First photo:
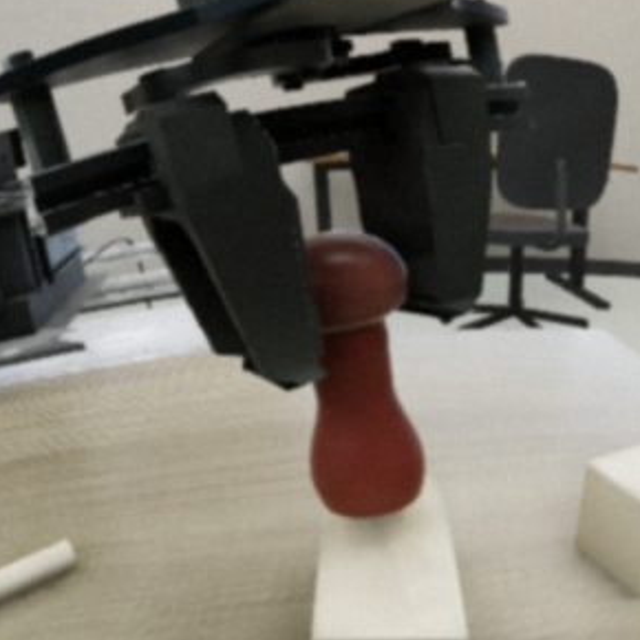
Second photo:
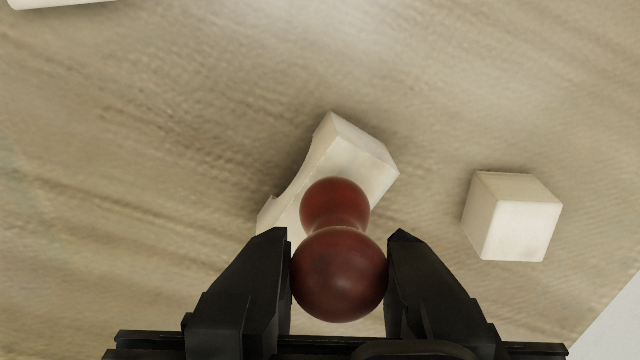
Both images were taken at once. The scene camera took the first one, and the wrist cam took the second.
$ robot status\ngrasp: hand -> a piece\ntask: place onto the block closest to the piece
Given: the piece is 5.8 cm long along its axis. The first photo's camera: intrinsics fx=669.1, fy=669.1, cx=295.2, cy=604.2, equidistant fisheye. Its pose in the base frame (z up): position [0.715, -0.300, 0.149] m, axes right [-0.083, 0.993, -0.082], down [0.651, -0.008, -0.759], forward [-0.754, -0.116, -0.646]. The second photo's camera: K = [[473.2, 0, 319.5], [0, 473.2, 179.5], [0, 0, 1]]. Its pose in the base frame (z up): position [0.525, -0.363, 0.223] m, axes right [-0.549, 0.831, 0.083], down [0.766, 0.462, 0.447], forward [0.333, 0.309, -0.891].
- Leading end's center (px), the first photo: (371, 492)
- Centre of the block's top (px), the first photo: (386, 543)
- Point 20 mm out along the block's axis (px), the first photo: (385, 462)
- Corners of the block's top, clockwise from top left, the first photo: (325, 476), (440, 474), (469, 637), (309, 639)
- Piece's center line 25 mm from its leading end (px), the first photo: (354, 388)
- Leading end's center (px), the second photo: (334, 203)
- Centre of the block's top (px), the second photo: (325, 215)
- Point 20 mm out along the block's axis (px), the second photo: (330, 244)
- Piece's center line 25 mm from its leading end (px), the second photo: (336, 236)
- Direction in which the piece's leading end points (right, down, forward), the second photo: [0.00, -0.37, 0.93]
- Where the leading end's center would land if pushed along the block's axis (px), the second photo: (332, 194)
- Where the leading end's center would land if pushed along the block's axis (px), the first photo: (372, 520)
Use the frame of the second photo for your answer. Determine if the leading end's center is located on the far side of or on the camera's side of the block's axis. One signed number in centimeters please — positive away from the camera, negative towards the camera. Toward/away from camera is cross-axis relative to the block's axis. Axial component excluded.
-0.9
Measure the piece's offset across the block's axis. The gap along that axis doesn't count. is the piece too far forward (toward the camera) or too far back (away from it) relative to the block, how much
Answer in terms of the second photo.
too far forward, 9 mm
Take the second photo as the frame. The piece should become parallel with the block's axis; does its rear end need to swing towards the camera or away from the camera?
Away
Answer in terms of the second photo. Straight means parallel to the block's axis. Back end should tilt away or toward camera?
away
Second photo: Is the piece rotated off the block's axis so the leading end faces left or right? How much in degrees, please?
4° right
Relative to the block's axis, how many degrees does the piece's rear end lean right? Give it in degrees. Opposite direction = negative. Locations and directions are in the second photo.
-4
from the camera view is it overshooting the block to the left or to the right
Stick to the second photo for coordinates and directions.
to the right
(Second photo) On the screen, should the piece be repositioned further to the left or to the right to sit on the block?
It should be repositioned further to the left.
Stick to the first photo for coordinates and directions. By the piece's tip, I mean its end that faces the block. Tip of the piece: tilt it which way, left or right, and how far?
7° to the left
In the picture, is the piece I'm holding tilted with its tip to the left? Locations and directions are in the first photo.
No
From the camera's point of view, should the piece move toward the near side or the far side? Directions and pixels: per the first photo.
Toward the near side.
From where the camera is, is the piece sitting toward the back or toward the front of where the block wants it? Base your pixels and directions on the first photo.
back
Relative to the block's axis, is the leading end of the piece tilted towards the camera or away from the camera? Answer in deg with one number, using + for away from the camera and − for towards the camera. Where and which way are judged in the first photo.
-1
